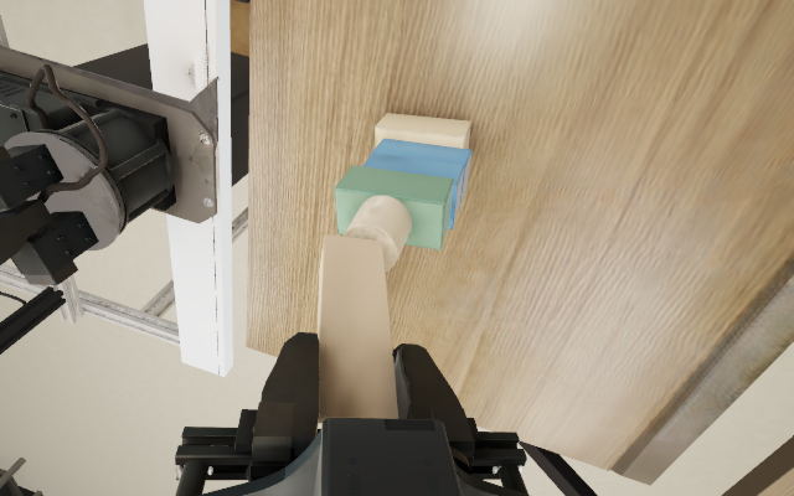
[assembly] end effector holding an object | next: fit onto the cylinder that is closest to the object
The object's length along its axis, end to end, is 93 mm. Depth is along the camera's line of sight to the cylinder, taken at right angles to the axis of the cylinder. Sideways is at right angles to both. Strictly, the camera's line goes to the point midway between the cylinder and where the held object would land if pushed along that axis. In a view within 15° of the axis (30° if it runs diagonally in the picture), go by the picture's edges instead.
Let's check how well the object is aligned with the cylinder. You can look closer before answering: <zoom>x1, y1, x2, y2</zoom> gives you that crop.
<zoom>150, 170, 430, 450</zoom>
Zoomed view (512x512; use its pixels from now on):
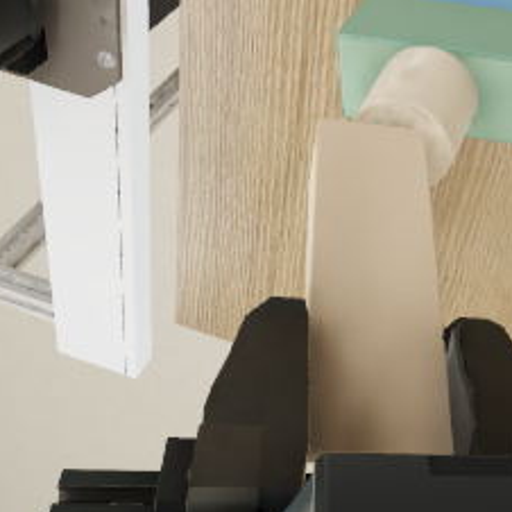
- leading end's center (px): (366, 152)
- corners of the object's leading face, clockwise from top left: (318, 116), (424, 128), (412, 185), (309, 175)
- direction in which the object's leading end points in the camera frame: [-0.10, -0.57, 0.81]
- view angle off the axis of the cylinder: 39°
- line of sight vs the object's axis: 35°
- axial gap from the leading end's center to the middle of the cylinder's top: 8.3 mm
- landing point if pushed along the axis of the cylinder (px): (376, 135)
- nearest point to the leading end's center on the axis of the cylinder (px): (390, 165)
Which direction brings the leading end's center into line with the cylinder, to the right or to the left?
right
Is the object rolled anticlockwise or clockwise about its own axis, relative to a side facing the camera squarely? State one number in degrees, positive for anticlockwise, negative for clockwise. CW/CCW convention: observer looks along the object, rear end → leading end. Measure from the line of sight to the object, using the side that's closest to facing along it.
-11
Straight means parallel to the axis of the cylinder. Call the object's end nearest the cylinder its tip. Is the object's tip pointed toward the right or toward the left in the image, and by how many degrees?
Toward the left, 19°
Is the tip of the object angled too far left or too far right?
Too far left
